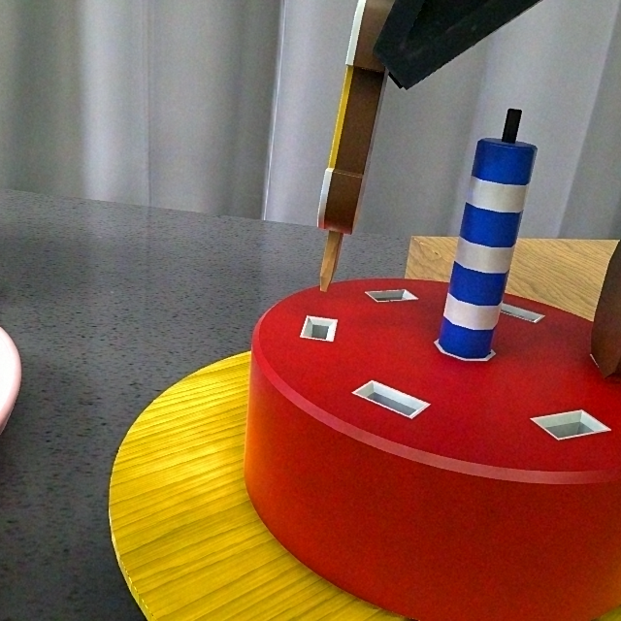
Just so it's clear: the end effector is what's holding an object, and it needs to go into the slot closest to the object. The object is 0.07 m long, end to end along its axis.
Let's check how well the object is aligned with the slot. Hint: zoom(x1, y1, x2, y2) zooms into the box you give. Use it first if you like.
zoom(130, 120, 420, 410)
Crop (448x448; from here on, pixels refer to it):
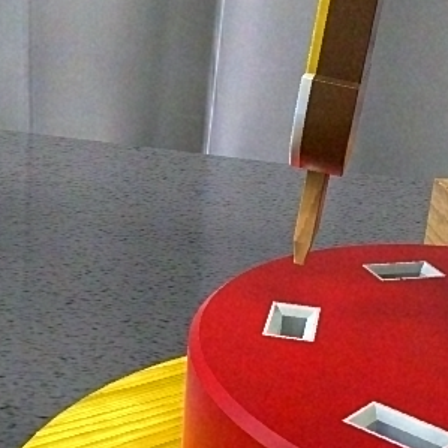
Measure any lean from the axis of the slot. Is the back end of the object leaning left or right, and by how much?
Right, 5°
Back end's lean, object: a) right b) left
a
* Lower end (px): (301, 258)
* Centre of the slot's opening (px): (292, 320)
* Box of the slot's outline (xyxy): [270, 304, 313, 337]
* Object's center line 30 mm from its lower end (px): (339, 69)
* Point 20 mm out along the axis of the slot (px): (305, 202)
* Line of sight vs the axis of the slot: 67 degrees
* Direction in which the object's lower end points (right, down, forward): [-0.18, 0.91, 0.36]
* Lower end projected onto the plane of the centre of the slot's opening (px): (294, 320)
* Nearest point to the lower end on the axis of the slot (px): (299, 258)
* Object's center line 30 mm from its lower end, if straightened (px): (323, 67)
